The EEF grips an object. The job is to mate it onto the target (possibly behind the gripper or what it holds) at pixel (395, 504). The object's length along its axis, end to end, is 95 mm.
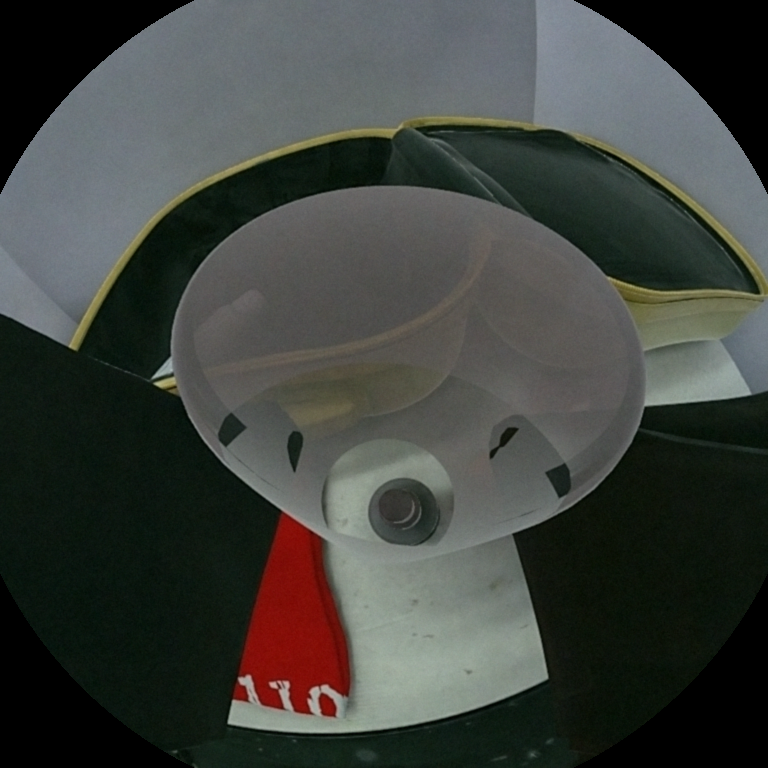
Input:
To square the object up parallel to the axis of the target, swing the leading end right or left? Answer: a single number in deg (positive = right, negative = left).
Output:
9.6
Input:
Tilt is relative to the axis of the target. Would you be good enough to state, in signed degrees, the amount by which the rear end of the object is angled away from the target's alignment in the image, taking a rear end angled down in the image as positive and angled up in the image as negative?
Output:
-6.8°
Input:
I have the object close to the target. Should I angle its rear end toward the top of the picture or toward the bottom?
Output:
Bottom
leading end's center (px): x=388, y=498
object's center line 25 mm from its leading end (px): x=391, y=479
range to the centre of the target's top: 13.7 cm
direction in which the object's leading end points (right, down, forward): [-0.02, 0.58, 0.81]
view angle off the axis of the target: 8.2 deg
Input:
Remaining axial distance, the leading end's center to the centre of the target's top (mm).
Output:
Unclear when looking along the axis: roughly 14 to 28 mm. A look from the side would help.
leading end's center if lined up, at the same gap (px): x=387, y=498
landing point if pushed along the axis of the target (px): x=395, y=505
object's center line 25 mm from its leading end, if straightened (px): x=377, y=489
